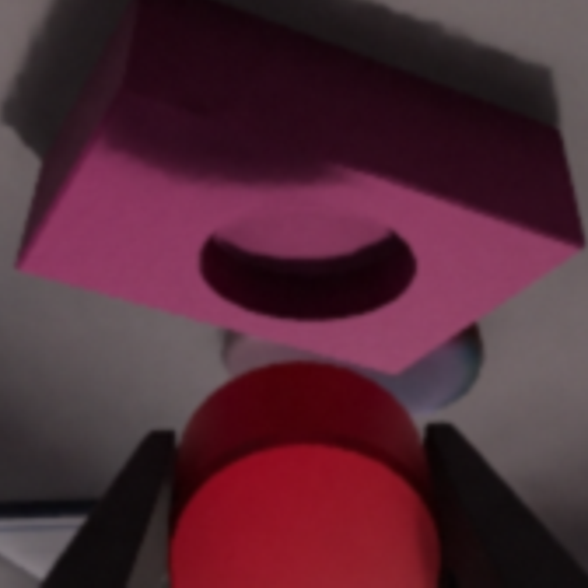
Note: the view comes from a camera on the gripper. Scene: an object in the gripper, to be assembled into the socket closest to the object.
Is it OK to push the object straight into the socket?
Not yet. Swing the object's tail end 3 degrees left and 34 degrees to the far side, pivoting on its leading end. Move the object 6.2 mm to the far side. Then push it straight in.
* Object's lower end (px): [300, 473]
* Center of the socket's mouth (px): [306, 269]
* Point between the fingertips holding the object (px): [300, 466]
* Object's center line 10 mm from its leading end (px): [303, 534]
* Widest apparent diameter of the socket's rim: 218 px
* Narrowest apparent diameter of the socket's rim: 113 px
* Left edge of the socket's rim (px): [198, 266]
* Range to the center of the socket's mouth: 13.7 cm
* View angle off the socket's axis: 59 degrees
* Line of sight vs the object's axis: 37 degrees
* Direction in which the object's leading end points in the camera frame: [0.01, -0.24, 0.97]
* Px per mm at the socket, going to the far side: 3.5
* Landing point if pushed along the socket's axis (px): [304, 246]
